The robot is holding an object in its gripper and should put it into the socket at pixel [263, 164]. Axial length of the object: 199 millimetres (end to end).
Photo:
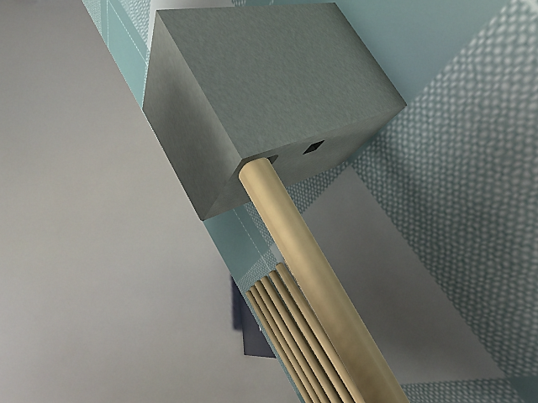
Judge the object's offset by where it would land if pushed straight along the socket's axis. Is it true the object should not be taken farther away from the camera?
No

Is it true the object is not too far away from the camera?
Yes

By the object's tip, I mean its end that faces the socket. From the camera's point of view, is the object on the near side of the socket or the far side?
The near side.

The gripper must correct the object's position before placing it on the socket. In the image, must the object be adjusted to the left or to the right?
To the right

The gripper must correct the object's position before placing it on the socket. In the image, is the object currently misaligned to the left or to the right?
To the left

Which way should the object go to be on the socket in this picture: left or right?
right
